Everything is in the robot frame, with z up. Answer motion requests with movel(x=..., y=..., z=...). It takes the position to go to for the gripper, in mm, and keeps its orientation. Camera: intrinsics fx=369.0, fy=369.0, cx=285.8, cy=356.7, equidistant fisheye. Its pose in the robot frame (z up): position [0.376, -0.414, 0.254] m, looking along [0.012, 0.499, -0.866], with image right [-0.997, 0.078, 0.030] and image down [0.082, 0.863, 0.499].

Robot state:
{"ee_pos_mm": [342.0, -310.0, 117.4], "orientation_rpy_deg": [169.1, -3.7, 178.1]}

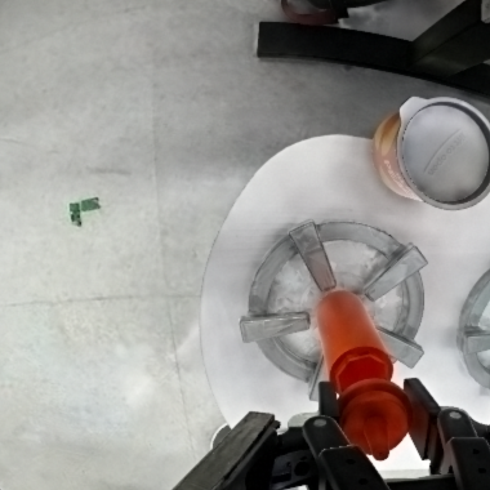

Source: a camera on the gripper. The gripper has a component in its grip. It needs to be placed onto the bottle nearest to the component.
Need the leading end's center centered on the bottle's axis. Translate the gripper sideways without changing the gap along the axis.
movel(x=339.0, y=-306.8, z=117.4)
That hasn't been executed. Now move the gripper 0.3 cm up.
movel(x=342.0, y=-310.0, z=120.4)
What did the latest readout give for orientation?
[169.1, -3.7, 178.1]
